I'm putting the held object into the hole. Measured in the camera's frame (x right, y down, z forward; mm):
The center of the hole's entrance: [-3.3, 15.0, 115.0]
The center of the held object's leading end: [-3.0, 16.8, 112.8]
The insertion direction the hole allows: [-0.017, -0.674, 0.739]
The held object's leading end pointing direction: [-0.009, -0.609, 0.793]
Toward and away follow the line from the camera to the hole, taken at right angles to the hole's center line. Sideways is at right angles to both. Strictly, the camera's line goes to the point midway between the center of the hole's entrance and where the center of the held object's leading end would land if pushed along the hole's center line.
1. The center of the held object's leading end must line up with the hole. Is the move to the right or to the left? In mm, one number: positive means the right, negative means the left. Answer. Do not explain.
-0.3

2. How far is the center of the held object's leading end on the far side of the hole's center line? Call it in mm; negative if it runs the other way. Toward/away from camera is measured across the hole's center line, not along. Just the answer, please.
-0.1

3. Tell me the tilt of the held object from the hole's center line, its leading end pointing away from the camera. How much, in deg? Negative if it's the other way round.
4.8

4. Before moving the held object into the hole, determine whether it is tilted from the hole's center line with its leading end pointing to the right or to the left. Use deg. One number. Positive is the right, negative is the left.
0.6
